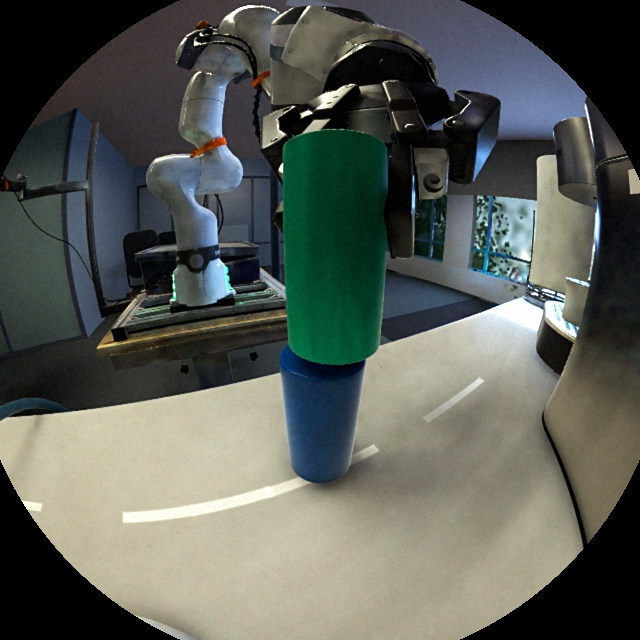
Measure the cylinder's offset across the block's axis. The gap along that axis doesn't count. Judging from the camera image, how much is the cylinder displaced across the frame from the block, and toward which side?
3.7 mm toward the right
